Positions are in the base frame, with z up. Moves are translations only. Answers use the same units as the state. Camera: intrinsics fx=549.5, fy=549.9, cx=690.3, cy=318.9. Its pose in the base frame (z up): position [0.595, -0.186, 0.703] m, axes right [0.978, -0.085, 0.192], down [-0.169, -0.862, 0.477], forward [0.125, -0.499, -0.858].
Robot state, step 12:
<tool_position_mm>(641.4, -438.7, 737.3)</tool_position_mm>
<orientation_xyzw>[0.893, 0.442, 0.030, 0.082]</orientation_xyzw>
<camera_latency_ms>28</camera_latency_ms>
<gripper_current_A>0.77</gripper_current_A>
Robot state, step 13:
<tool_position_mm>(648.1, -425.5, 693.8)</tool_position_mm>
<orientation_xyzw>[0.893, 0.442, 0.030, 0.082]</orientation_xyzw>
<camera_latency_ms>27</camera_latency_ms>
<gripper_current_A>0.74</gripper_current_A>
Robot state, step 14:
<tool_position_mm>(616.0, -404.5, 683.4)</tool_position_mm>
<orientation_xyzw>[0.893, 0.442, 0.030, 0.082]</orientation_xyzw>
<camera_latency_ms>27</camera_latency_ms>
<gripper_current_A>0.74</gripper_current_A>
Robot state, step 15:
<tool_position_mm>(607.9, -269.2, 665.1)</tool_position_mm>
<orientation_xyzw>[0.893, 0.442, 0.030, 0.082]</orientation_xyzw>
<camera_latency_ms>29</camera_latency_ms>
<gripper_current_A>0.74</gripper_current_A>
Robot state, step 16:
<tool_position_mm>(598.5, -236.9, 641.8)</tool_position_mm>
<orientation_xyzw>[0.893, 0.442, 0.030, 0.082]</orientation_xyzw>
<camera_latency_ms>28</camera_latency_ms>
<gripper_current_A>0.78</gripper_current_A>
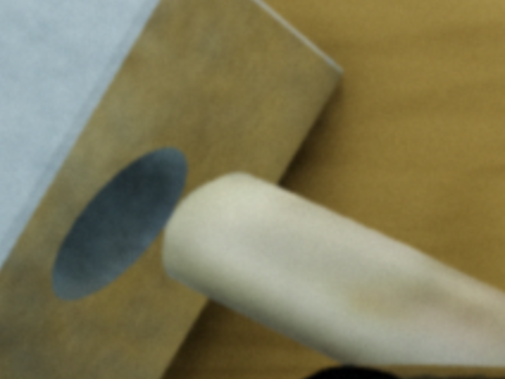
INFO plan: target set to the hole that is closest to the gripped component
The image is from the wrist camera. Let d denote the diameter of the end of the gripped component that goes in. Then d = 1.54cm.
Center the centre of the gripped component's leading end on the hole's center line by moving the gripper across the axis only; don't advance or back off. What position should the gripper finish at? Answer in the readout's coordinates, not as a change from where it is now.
(595.7, -239.9, 641.9)
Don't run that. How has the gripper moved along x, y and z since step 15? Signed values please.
(-9.4, 32.3, -23.3)
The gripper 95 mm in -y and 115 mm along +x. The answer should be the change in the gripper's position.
(115.0, -95.0, 0.0)
